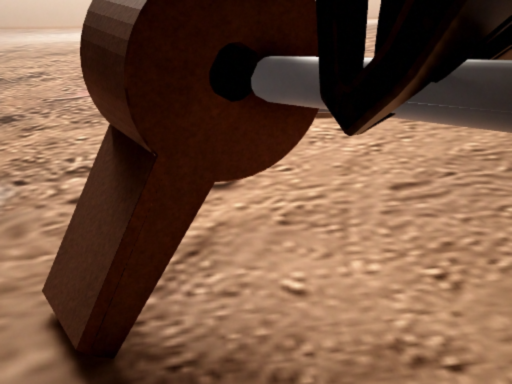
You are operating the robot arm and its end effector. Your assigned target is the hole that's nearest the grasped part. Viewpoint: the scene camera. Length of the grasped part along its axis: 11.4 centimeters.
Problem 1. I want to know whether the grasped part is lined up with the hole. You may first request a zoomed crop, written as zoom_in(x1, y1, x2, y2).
zoom_in(180, 20, 360, 200)
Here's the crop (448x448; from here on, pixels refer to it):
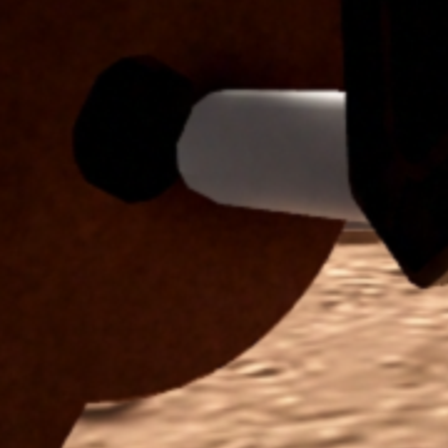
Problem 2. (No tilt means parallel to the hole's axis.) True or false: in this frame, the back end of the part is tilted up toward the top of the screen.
True
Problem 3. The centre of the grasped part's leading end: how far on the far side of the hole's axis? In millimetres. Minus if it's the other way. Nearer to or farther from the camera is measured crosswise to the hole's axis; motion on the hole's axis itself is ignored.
10.9
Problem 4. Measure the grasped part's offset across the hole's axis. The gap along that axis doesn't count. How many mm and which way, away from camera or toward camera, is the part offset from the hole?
10.9 mm away from the camera.
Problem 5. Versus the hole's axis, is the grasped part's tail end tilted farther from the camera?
No
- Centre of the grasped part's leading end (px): (224, 147)
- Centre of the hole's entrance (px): (138, 129)
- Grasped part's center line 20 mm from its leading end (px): (317, 153)
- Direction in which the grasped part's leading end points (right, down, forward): [-0.47, -0.17, 0.86]
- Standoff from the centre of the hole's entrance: 1.0 mm
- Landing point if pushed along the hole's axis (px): (220, 145)
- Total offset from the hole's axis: 11.0 mm
